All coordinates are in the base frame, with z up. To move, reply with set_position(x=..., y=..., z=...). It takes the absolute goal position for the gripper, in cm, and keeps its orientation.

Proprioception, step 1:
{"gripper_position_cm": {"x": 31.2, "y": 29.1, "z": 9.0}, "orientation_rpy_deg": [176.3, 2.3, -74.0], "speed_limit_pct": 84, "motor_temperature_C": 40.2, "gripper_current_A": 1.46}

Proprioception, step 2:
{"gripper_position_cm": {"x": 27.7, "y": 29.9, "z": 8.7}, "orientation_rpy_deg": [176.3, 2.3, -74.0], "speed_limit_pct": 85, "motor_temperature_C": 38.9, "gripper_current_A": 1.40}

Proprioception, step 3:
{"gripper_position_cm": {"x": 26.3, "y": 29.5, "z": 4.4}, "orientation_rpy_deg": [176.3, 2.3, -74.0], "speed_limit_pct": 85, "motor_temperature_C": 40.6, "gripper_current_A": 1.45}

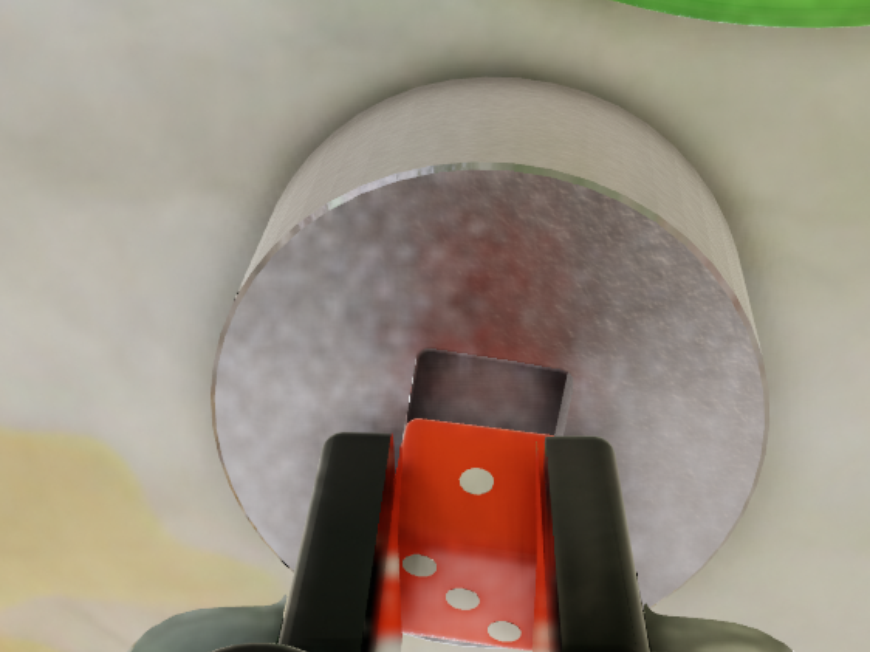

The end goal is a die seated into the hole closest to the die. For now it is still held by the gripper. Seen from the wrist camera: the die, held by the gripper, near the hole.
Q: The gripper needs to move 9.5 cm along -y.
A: set_position(x=26.3, y=20.0, z=4.4)
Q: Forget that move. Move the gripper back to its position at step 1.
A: set_position(x=31.2, y=29.1, z=9.0)
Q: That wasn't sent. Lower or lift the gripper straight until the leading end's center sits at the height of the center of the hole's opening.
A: set_position(x=26.3, y=29.5, z=3.5)
